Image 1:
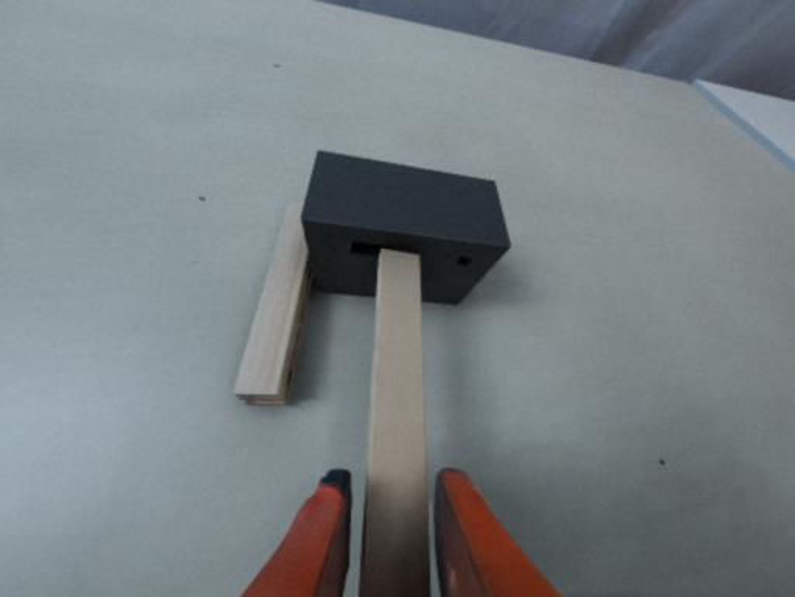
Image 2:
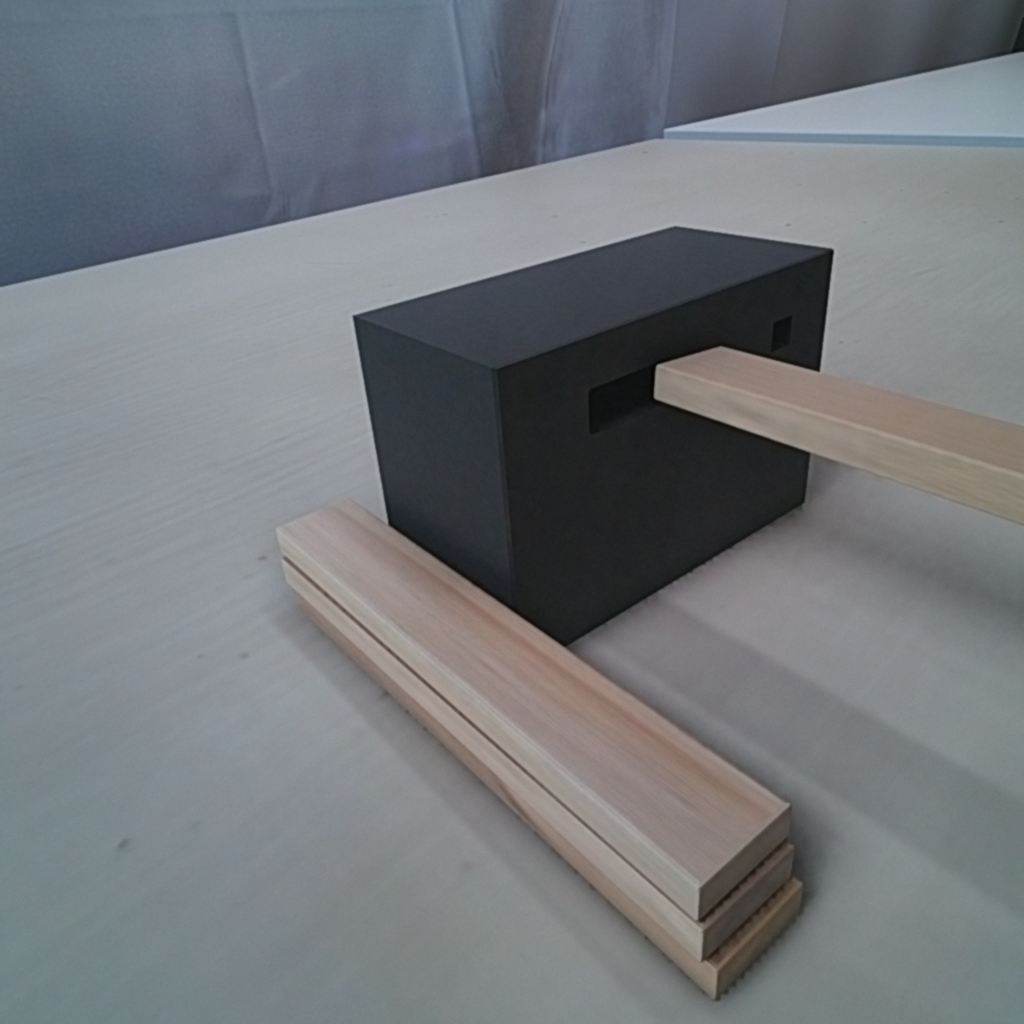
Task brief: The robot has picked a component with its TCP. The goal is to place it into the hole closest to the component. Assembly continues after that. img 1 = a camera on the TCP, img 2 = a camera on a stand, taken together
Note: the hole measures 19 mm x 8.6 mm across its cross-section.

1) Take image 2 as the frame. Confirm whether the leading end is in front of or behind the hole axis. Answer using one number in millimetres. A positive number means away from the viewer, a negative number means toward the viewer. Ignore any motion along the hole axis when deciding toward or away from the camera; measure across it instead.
9.6
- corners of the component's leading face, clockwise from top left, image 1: (381, 247), (420, 254), (415, 262), (378, 256)

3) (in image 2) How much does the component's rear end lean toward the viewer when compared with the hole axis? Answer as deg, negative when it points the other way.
0
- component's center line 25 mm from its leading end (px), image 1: (398, 307)

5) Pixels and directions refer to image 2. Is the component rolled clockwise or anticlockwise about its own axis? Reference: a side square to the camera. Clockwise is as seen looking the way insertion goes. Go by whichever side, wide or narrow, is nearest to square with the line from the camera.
anticlockwise
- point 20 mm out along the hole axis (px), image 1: (369, 290)
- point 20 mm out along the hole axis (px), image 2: (723, 430)
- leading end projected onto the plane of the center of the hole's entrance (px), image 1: (399, 250)
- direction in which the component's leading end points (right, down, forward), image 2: [-0.62, -0.35, 0.70]
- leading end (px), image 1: (399, 255)
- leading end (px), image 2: (687, 371)

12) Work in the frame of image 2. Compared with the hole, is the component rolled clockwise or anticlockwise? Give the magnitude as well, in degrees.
4° clockwise

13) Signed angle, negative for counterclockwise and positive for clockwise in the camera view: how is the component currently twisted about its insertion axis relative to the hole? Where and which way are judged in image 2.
4°

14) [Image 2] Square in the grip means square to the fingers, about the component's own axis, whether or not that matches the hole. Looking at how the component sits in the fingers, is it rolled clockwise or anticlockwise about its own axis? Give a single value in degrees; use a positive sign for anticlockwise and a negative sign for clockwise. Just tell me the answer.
-11
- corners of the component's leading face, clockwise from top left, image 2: (655, 364), (720, 345), (717, 378), (652, 399)
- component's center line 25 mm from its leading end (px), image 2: (812, 409)
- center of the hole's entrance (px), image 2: (629, 397)
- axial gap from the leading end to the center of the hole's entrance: 2.6 mm
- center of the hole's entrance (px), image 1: (371, 250)

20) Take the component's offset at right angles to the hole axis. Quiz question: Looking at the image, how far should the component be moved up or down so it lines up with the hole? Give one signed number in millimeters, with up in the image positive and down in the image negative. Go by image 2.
-7.2 mm

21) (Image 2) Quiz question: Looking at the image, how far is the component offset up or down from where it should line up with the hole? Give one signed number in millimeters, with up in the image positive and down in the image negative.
+7.2 mm
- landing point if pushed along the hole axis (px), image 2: (676, 368)
